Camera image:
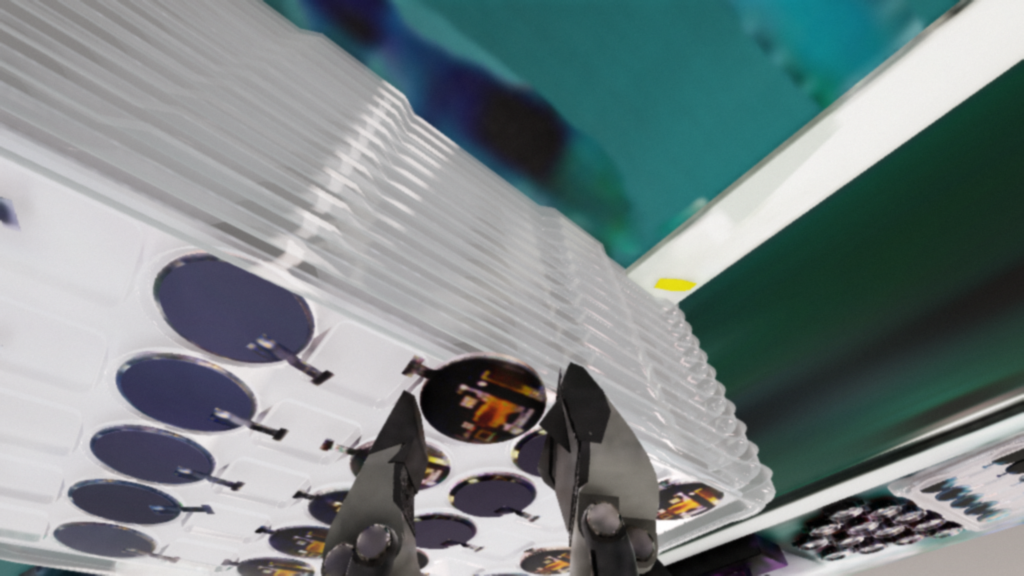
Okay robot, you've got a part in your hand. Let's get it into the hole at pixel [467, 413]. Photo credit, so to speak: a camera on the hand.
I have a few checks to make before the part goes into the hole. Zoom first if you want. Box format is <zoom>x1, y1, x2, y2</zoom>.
<zoom>370, 270, 650, 550</zoom>
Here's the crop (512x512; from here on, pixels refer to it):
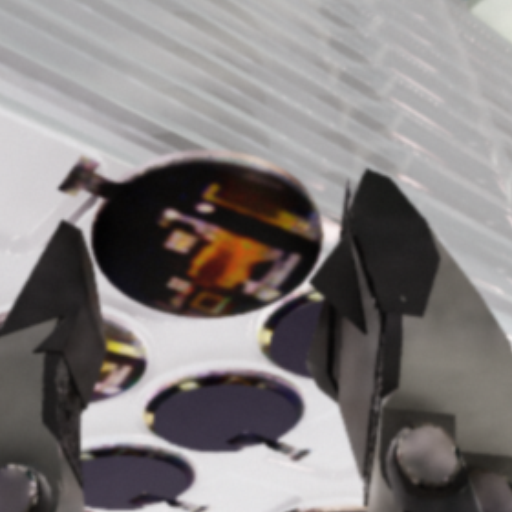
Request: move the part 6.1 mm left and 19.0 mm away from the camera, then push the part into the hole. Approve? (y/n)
No. Swing the part's rear end 5 deg away from the camera, pivoting on its leading end. Then make that move, and slide it straight in.
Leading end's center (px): x=208, y=233
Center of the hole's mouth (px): x=178, y=262
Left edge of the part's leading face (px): x=92, y=232
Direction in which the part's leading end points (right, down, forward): [-0.04, -0.55, 0.84]
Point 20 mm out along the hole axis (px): x=175, y=347
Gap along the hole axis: 6.6 mm
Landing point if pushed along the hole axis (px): x=208, y=207
